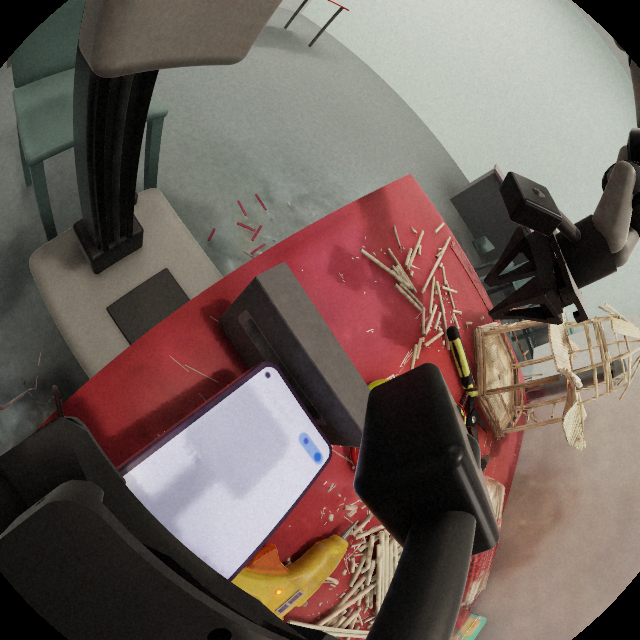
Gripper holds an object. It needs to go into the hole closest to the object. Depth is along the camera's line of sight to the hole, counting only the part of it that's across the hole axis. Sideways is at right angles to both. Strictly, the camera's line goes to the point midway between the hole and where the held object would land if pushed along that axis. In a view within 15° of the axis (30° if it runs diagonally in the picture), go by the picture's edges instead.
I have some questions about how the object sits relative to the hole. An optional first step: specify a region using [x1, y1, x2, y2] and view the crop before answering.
[140, 240, 450, 550]
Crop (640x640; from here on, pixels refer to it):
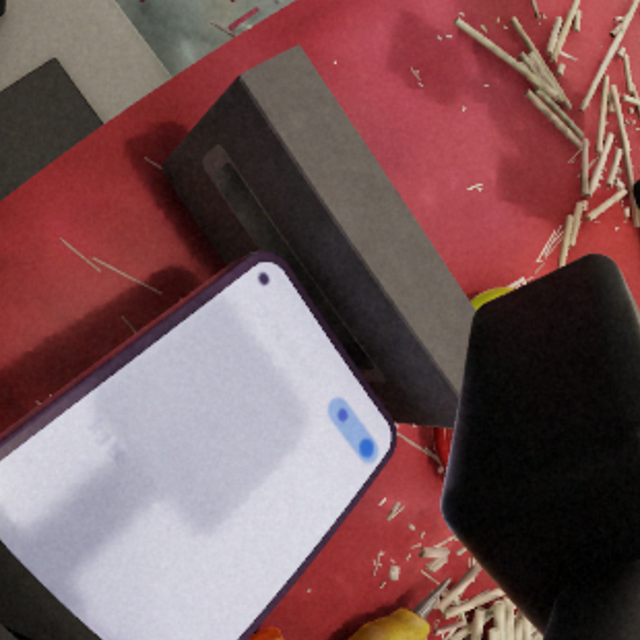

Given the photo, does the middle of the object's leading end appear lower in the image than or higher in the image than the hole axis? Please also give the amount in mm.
lower, 24.6 mm

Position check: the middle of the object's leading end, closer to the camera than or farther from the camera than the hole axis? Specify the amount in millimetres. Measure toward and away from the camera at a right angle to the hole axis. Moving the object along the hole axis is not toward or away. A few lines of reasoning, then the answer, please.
Leading end at (329, 347), hole at (291, 273)
Gap along the axis ≈ 7.5 mm
Pushed straight in, it lands at (345, 332)
Its miss has a component of 0.3 px closer to the camera
Scale that way ≈ 1.38 px/mm
Offset = 0.3 / 1.38 = 0.2 mm
So: closer, 0.2 mm

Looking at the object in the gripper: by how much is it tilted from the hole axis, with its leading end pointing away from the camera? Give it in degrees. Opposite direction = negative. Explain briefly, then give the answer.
If it were straight, the object would be seen about 67° from end-on
It's seen about 55° from end-on
Its back end leans 67 - 55 = 12° closer to the camera, so its leading end points farther from the camera
So: 12

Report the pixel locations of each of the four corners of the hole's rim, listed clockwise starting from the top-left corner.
(210, 175), (229, 160), (376, 369), (348, 369)

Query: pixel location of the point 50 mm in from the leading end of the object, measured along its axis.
(220, 458)

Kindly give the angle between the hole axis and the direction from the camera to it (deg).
65°

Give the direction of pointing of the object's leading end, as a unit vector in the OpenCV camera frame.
[0.51, -0.38, 0.77]

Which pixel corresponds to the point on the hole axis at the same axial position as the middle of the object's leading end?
(274, 287)
